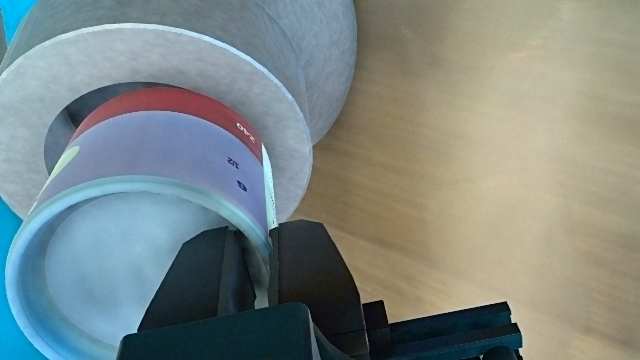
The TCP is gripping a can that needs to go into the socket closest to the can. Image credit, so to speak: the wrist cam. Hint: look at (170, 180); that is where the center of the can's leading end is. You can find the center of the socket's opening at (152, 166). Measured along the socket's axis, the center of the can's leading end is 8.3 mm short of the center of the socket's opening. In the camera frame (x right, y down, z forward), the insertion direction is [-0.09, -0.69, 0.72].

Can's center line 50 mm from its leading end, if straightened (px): (157, 312)
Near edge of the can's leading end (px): (183, 88)
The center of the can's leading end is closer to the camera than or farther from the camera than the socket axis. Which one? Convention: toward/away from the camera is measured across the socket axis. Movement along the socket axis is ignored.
Closer
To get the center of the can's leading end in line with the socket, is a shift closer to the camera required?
No
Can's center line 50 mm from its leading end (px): (149, 282)
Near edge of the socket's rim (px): (160, 82)
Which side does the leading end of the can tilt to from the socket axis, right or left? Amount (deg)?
Right, 3°
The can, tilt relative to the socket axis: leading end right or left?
Right
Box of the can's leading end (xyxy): [65, 86, 272, 261]
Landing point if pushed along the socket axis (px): (172, 162)
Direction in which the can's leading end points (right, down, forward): [-0.08, -0.51, 0.86]
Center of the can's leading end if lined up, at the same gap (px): (149, 184)
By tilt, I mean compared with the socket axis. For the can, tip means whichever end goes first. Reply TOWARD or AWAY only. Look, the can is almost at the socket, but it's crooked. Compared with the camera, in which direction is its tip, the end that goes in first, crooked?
AWAY
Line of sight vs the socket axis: 43°
